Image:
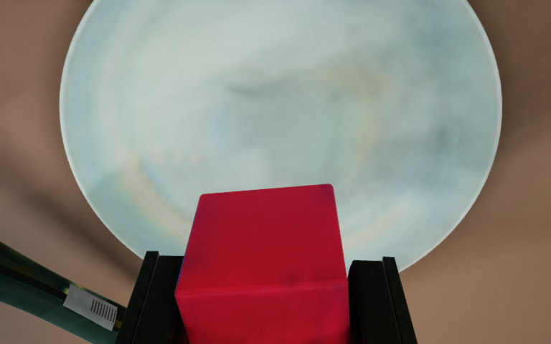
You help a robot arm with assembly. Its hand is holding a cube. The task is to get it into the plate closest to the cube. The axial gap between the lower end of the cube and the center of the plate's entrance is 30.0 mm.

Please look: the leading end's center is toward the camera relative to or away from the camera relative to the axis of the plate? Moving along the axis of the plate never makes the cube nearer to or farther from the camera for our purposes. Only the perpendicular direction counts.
Away
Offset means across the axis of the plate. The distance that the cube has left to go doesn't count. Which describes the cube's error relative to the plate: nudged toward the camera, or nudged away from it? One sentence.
It's nudged away from the camera.
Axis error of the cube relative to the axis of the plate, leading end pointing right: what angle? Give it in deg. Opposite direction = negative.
0
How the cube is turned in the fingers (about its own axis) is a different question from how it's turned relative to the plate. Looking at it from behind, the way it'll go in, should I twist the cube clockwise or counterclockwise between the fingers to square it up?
clockwise
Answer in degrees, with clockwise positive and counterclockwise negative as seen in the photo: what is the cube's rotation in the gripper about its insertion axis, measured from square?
-8°
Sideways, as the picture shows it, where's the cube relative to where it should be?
Too far left
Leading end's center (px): (272, 237)
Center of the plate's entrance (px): (278, 154)
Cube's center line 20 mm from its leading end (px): (271, 273)
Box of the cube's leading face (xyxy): [199, 181, 338, 286]
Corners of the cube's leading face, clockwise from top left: (199, 192), (332, 181), (338, 278), (221, 286)
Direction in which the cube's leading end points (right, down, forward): [0.02, -0.53, 0.85]
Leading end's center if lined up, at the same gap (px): (278, 196)
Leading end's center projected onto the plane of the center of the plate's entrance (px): (274, 193)
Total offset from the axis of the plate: 20.4 mm
